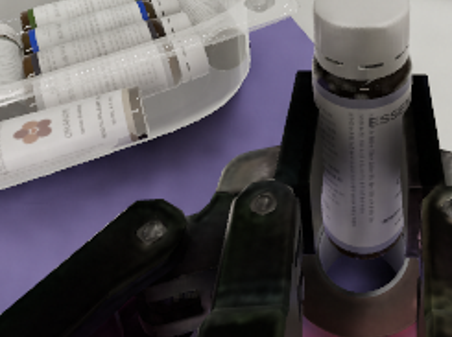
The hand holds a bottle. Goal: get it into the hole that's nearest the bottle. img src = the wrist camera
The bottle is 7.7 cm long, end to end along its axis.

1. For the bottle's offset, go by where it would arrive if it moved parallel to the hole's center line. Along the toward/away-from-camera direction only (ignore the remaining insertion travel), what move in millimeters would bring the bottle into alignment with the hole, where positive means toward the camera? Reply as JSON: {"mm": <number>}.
{"mm": -2}
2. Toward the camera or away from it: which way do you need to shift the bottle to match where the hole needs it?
Away
